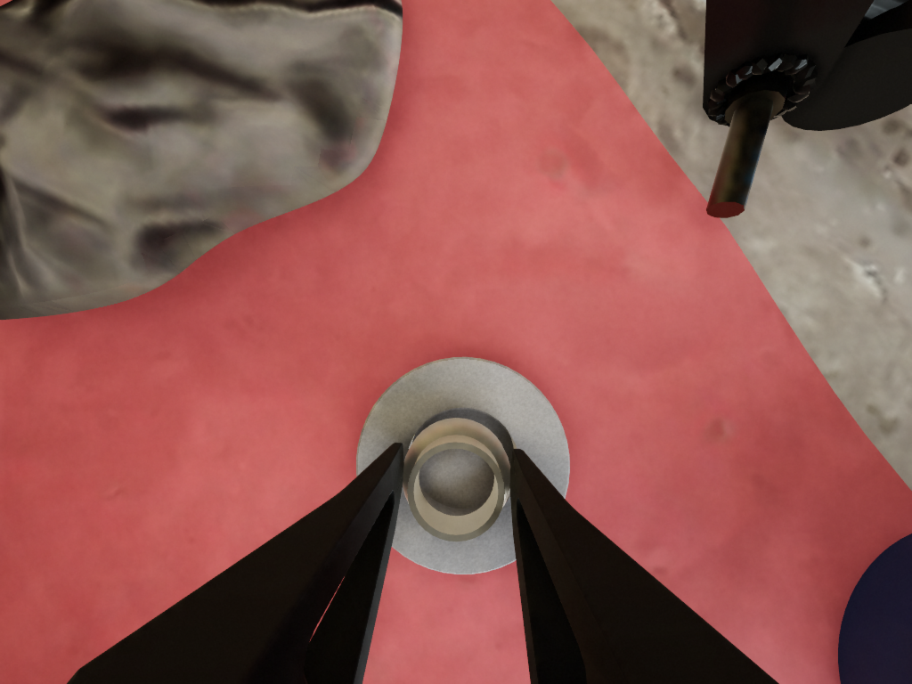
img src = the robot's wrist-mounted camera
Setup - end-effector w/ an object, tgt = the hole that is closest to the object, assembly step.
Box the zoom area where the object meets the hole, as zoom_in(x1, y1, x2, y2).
zoom_in(370, 380, 590, 600)
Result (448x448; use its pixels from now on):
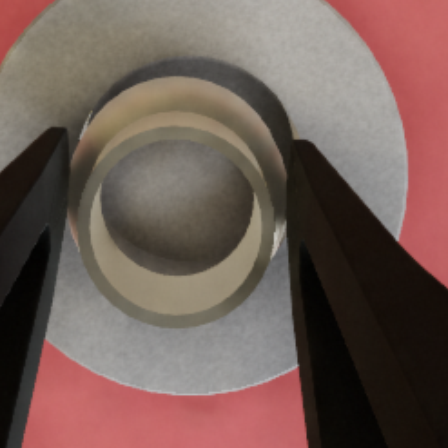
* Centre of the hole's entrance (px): (189, 171)
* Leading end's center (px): (177, 183)
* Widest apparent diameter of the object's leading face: 216 px
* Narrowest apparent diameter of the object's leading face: 210 px
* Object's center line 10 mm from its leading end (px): (176, 205)
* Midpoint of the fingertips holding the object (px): (178, 162)
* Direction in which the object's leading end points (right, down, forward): [0.02, 0.05, 1.00]
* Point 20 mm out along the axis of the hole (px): (191, 215)
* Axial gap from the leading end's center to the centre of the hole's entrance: 4.7 mm
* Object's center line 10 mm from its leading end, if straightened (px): (177, 205)
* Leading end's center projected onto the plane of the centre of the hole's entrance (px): (177, 174)
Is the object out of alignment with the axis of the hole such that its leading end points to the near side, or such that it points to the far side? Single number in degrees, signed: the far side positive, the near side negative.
0.1
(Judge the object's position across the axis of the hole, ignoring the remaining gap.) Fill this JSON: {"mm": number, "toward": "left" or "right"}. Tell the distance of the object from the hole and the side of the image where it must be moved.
{"mm": 2.2, "toward": "right"}
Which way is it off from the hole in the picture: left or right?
Left
